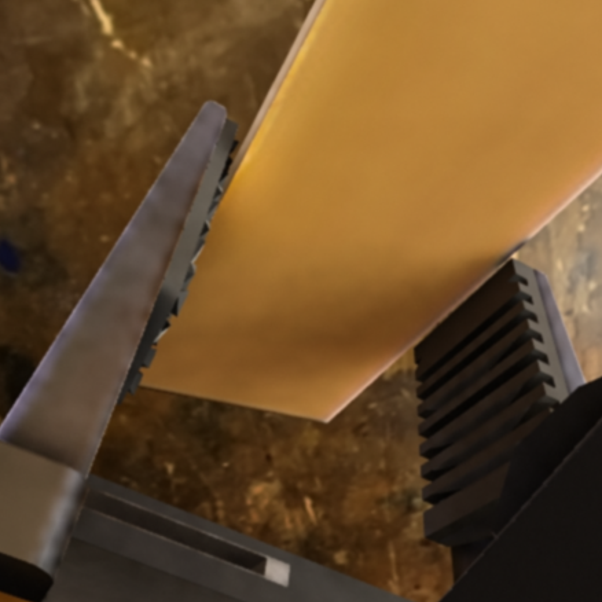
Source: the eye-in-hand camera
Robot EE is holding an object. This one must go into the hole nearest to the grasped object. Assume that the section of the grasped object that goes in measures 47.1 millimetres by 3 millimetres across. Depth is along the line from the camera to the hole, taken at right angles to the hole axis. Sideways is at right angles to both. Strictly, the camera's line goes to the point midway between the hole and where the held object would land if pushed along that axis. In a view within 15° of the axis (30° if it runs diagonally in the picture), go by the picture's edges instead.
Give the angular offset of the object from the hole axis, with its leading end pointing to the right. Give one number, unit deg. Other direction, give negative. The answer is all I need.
-1
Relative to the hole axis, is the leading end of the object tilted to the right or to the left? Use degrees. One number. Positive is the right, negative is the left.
-1
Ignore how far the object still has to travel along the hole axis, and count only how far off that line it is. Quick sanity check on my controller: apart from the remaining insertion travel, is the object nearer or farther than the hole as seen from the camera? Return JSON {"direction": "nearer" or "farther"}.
{"direction": "farther"}
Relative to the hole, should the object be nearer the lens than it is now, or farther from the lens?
Nearer
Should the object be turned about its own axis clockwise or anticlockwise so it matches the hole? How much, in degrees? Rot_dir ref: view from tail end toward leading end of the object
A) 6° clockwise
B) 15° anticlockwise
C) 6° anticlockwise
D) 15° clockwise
D
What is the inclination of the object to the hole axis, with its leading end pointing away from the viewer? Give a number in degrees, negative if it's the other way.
0
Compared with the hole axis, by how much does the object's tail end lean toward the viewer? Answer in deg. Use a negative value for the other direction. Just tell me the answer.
0
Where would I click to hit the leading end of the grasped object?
x=231, y=399
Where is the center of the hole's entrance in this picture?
x=167, y=528
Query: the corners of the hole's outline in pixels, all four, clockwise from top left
x=67, y=479, x=267, y=558, x=264, y=575, x=60, y=496
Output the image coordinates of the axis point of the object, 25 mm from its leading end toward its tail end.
x=288, y=329
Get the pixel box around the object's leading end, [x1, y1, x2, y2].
[125, 372, 325, 424]
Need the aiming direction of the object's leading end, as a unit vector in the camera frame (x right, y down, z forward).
[-0.39, 0.57, 0.72]
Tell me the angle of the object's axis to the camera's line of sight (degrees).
42°
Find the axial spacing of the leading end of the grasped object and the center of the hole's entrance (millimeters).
23.8 mm
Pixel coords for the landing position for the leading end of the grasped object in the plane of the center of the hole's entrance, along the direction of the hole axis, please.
x=191, y=451
